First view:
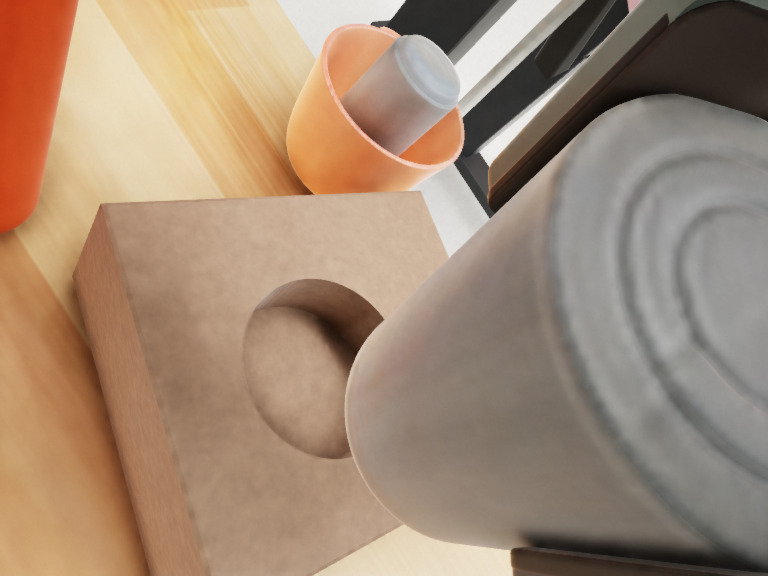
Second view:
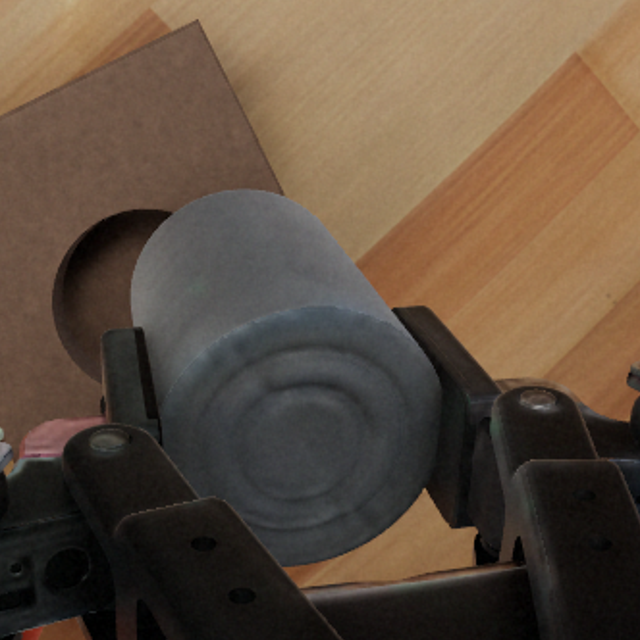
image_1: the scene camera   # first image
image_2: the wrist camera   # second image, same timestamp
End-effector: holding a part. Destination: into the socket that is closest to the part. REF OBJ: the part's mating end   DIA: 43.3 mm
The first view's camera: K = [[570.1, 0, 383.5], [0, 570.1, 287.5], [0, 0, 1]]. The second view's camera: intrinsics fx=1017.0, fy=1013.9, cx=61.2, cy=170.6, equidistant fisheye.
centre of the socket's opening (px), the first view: [330, 363]
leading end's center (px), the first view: [459, 413]
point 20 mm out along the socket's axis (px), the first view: [375, 336]
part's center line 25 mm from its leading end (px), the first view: [535, 386]
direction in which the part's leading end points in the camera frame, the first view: [-0.32, 0.35, 0.88]
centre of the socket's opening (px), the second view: [145, 303]
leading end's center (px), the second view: [238, 293]
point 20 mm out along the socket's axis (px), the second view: [141, 313]
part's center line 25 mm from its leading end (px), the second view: [260, 344]
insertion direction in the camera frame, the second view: [0.13, 0.02, 0.99]
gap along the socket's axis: 38.4 mm
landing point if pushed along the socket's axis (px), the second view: [231, 276]
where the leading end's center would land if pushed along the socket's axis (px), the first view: [349, 451]

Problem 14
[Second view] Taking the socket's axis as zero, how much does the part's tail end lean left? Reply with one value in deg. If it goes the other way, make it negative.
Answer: -6

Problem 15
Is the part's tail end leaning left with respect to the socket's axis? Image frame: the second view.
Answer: no

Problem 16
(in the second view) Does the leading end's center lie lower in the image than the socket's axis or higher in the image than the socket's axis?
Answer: higher

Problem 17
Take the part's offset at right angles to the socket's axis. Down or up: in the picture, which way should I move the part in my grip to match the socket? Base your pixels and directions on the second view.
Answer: down

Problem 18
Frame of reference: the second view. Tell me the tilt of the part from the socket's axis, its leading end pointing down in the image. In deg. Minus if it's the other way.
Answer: -15

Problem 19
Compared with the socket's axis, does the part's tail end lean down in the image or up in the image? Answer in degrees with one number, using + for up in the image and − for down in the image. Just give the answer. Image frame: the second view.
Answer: -15

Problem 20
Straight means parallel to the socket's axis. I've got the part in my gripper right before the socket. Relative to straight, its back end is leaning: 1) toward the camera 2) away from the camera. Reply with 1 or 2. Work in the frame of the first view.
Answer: 1

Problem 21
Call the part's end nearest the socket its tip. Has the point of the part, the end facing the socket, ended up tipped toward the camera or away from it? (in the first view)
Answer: Away from it
